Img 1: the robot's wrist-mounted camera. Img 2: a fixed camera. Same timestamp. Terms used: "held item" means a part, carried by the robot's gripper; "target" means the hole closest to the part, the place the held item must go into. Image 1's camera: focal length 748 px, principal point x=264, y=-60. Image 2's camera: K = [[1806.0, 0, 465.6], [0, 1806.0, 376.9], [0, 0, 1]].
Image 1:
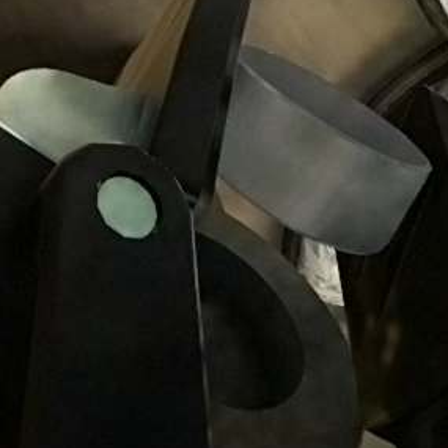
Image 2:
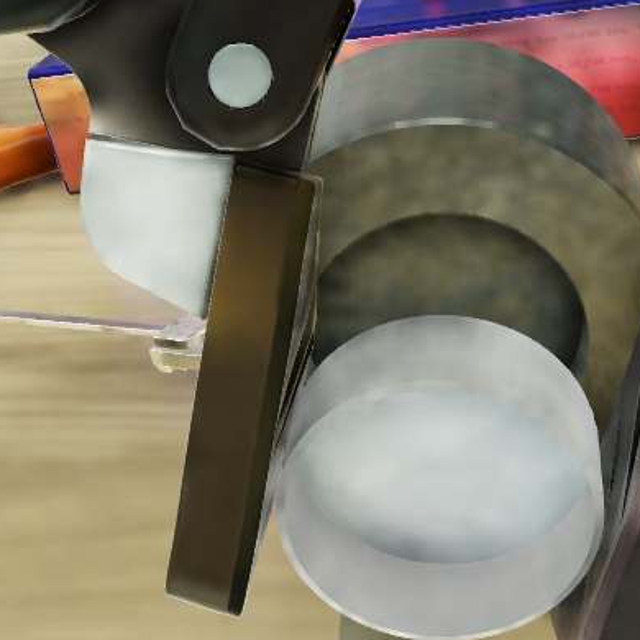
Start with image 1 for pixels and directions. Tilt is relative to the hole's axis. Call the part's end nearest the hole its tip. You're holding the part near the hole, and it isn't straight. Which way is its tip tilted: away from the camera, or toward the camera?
toward
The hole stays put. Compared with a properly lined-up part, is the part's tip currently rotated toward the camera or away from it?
The tip is rotated 7° toward the camera.
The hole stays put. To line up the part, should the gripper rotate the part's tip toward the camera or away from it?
Rotate the tip 7° away from the camera.
